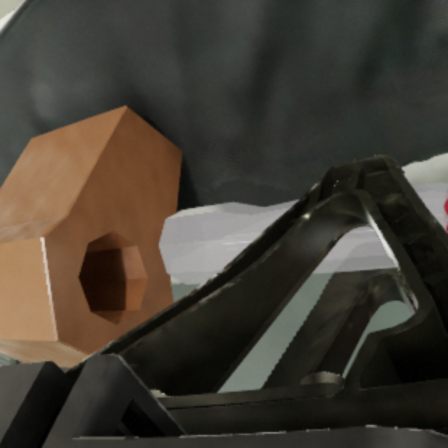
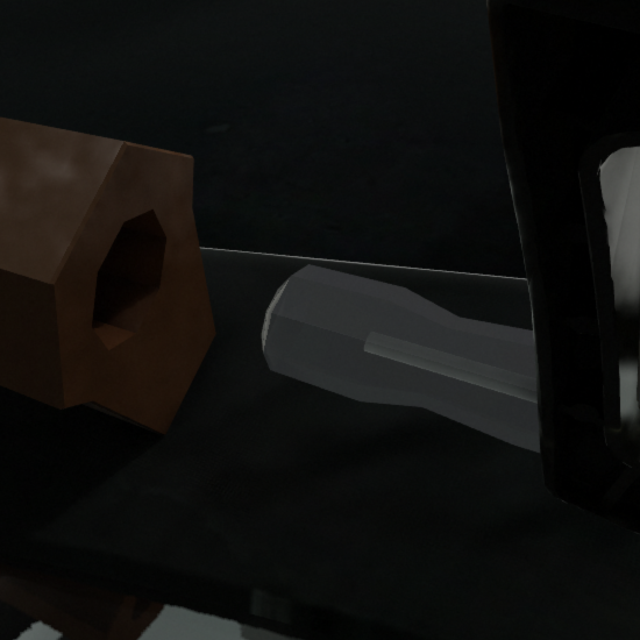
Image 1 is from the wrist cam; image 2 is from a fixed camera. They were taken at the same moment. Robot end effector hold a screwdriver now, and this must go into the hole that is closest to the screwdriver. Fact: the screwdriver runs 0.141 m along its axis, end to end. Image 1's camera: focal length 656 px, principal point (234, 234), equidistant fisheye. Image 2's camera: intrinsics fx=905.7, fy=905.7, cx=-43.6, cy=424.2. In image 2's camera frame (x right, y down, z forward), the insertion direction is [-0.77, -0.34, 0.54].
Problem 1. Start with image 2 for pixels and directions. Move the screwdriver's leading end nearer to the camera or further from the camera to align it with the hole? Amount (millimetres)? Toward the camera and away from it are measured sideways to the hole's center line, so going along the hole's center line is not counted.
5.5 mm nearer
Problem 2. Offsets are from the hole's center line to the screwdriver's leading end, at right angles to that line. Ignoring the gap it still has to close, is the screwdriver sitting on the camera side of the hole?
No
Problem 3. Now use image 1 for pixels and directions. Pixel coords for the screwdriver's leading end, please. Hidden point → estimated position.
(177, 247)
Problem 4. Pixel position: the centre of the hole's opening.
(114, 277)
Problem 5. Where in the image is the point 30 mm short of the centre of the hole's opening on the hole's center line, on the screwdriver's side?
(207, 269)
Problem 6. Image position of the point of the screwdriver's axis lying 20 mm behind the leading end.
(249, 240)
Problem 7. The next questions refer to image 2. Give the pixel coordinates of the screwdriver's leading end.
(276, 314)
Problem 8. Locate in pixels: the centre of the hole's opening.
(130, 281)
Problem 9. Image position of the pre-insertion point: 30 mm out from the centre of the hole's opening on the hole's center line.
(311, 333)
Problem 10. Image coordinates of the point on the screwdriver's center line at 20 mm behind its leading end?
(410, 353)
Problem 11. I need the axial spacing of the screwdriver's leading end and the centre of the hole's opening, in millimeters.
22.7
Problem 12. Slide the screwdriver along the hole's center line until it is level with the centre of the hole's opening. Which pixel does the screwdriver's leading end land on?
(146, 277)
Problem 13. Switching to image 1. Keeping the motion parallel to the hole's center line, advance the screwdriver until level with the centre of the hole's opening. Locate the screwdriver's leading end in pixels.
(110, 255)
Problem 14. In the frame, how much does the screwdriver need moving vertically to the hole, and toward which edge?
5.6 mm, toward the bottom edge
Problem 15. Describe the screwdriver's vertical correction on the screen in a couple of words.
Move it down
